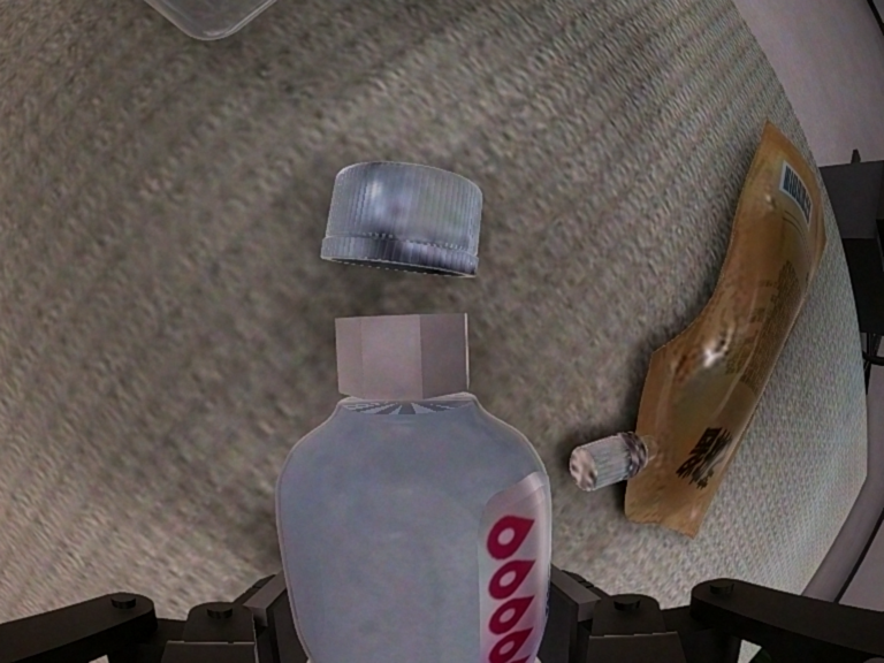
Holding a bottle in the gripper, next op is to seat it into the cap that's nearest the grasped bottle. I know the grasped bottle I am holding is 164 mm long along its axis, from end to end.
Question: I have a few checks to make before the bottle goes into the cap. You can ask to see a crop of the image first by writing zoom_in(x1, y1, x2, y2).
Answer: zoom_in(110, 113, 660, 663)
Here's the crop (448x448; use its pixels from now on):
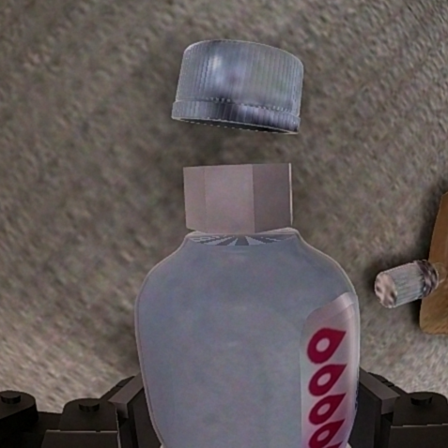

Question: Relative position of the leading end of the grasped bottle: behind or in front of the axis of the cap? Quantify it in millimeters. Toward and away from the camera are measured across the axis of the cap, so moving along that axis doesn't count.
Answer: Can't tell exactly from this view: probably between 15.0 mm in front and 10.0 mm behind. A closer look or another angle would help.

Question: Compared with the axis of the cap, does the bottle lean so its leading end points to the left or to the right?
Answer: Left

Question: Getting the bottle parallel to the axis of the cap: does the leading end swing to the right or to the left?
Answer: Right

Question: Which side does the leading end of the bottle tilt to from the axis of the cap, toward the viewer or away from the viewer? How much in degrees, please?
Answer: Away, 4.7 degrees

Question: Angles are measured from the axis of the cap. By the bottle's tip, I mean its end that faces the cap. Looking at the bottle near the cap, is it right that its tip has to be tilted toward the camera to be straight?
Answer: Yes

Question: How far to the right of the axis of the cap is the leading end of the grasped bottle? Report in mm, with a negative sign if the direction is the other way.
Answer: +2.1

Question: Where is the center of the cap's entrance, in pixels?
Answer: (234, 125)

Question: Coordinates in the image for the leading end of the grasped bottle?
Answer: (238, 164)

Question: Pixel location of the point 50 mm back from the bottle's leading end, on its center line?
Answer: (247, 358)

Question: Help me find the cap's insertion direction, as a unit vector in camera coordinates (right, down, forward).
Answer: [0.13, -0.99, -0.10]

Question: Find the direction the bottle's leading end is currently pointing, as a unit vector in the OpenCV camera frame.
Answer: [-0.03, -1.00, -0.04]

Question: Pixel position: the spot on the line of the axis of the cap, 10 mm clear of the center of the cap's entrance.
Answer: (229, 166)

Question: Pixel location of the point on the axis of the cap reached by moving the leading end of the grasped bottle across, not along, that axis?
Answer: (229, 162)

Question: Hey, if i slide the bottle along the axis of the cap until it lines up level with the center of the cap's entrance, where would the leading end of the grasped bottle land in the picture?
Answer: (243, 125)
